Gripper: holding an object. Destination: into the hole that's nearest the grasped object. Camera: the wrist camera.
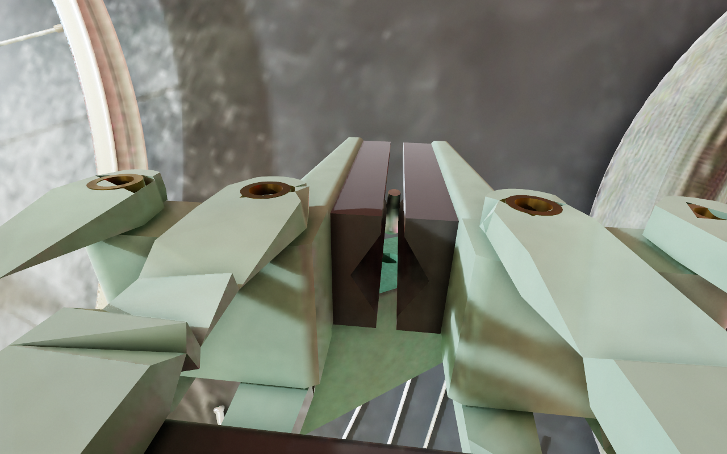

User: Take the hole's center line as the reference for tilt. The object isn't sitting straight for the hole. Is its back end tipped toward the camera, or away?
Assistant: Toward
